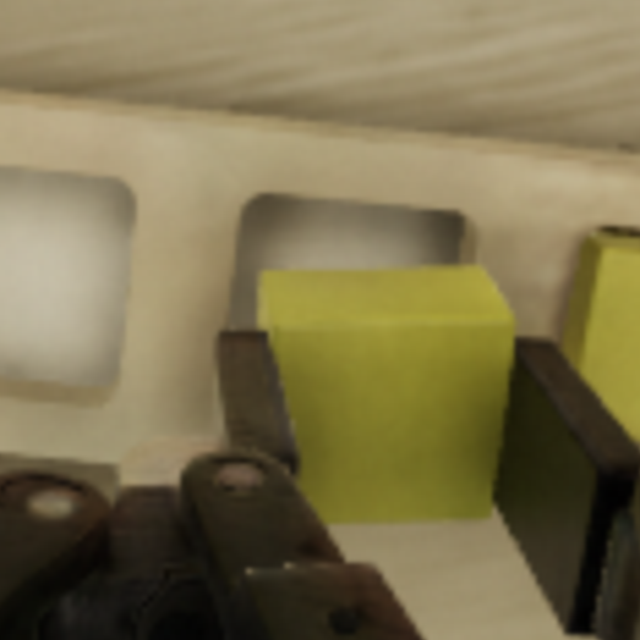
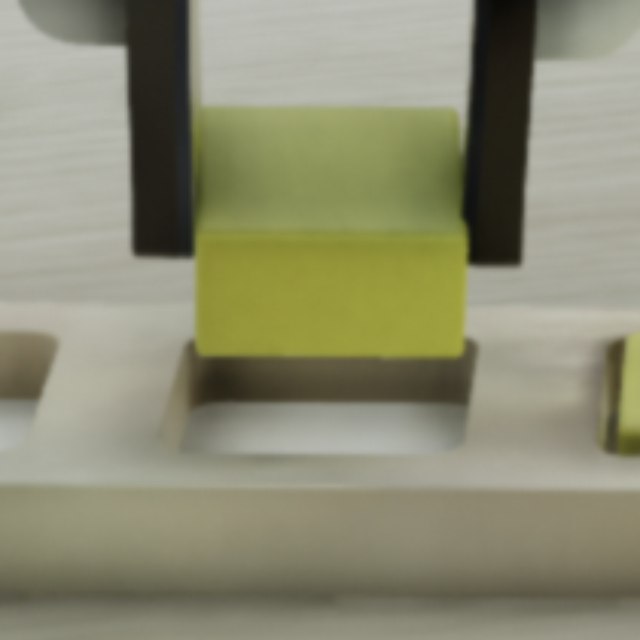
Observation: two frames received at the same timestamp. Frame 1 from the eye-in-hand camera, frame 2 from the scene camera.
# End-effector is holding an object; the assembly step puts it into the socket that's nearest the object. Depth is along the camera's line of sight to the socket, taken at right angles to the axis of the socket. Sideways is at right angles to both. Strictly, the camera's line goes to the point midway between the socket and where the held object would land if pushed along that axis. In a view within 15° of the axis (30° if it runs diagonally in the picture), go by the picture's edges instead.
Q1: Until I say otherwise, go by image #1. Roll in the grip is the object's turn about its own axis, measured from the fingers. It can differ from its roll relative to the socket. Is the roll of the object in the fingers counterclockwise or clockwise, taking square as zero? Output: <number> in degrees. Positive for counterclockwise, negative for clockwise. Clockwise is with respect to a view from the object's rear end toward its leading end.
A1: 2
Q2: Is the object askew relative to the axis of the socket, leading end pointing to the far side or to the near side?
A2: near side
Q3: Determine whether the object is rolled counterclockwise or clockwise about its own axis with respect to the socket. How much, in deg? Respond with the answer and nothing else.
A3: 6 deg counterclockwise
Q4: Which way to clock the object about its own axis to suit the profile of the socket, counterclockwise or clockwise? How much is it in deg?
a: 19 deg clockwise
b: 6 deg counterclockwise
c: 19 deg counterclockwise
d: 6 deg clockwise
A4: d
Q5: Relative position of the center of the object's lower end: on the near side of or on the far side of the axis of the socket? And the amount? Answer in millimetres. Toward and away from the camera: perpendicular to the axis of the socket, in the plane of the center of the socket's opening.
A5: 2.7 mm to the far side
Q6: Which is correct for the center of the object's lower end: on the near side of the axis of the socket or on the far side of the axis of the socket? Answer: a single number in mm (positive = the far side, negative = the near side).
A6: 2.7
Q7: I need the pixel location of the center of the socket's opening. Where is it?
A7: [345, 319]
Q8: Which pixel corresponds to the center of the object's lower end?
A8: [365, 365]
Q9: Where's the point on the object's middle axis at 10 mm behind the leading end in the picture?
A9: [378, 401]
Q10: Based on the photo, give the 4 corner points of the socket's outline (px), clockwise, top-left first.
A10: [241, 189], [482, 213], [443, 442], [215, 419]
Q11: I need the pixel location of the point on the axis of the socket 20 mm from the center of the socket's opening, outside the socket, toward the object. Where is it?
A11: [364, 364]
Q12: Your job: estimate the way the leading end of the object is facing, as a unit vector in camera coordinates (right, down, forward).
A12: [-0.03, -0.42, 0.91]
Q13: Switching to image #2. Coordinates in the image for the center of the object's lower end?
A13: [327, 291]
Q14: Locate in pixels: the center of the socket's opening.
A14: [321, 391]
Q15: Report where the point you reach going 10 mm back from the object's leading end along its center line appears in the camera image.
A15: [329, 217]
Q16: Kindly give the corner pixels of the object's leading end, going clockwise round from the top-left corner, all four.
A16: [196, 224], [454, 226], [464, 361], [194, 359]
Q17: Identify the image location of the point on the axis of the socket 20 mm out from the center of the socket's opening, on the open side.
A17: [315, 233]
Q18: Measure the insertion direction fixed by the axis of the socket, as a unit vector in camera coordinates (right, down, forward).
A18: [0.02, 0.91, 0.42]
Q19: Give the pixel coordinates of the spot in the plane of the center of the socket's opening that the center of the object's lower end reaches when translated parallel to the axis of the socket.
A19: [330, 399]
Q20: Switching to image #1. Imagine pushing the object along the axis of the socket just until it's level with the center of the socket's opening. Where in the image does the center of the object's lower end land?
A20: [352, 335]
